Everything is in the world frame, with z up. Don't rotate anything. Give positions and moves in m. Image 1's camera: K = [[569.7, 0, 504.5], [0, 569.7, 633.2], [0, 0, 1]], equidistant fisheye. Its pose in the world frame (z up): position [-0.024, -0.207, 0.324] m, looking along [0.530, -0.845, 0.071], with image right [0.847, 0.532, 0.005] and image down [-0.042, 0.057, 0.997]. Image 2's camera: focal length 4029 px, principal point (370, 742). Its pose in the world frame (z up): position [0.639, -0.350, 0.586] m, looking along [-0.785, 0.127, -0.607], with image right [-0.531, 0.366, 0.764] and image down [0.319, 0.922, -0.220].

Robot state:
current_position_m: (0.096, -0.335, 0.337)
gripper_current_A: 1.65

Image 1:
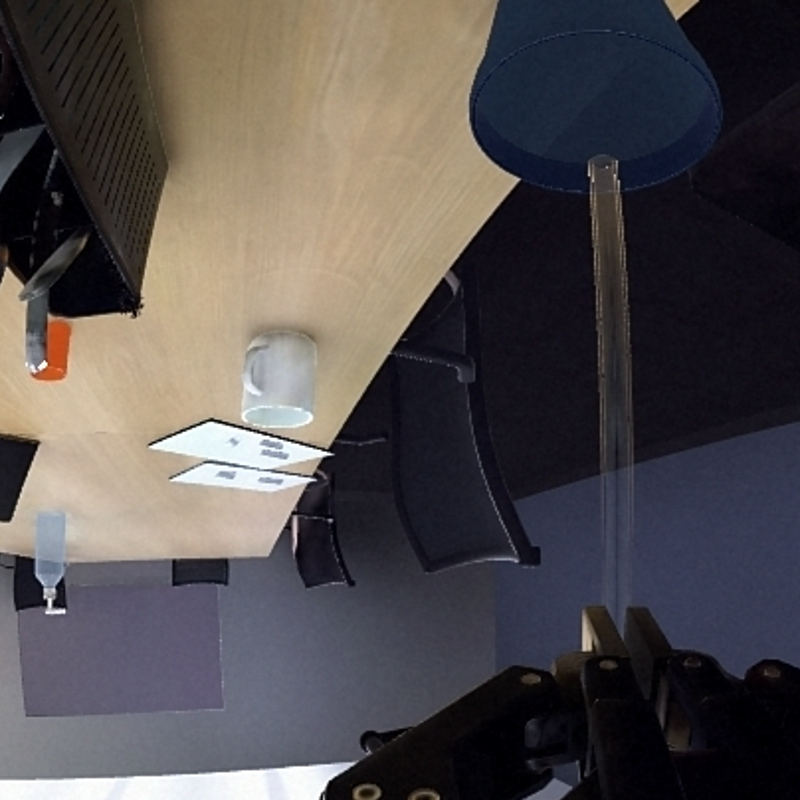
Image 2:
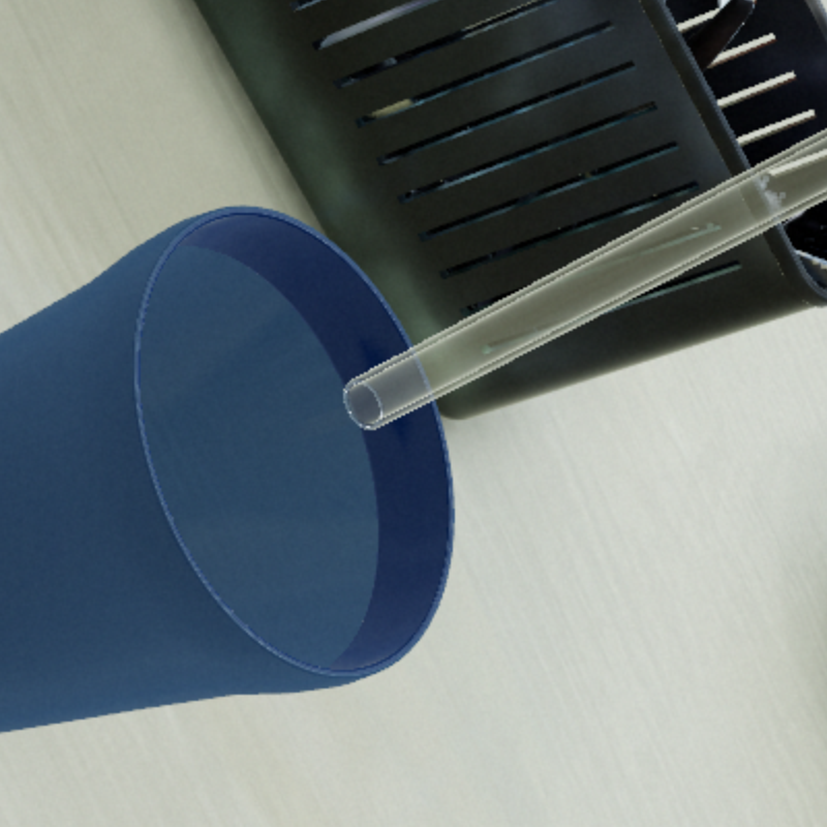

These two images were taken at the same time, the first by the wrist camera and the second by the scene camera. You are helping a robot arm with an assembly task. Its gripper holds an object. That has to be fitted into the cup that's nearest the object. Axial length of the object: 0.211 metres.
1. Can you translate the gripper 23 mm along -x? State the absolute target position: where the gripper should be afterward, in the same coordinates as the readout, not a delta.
(0.073, -0.335, 0.337)
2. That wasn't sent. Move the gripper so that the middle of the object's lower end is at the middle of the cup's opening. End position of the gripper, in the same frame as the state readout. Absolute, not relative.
(0.093, -0.333, 0.320)
